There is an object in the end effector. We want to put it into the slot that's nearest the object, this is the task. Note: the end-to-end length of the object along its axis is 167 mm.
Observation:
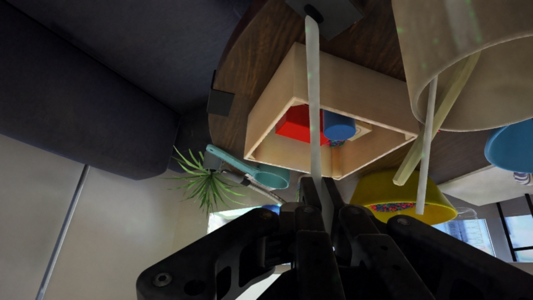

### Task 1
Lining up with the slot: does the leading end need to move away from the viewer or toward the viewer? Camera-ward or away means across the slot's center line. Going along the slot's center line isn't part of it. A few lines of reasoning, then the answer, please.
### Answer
Leading end at (311, 20), slot at (313, 14)
Gap along the axis ≈ 3.6 mm
Pushed straight in, it lands at (311, 16)
Its miss has a component of 2.6 px away from the viewer
Scale that way ≈ 1.16 px/mm
Offset = 2.6 / 1.16 = 2.2 mm
Final answer: Toward

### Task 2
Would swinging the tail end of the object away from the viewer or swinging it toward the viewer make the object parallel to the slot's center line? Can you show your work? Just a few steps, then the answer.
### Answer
If it were straight, the object would be seen about 39° from end-on
It's seen about 43° from end-on
Its tail end leans 43 - 39 = 4° away from the viewer, so its leading end points toward the viewer
Final answer: Toward

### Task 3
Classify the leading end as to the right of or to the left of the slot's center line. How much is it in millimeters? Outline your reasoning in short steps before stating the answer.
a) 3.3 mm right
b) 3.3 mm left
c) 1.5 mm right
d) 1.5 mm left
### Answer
Leading end at (311, 20), slot at (313, 14)
Gap along the axis ≈ 3.6 mm
Pushed straight in, it lands at (311, 16)
Its miss has a component of 2.1 px to the left
Scale that way ≈ 1.37 px/mm
Offset = 2.1 / 1.37 = 1.5 mm
Final answer: d
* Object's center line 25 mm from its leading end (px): (312, 46)
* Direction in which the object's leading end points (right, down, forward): [0.04, -0.92, 0.39]
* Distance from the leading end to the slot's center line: 2.7 mm
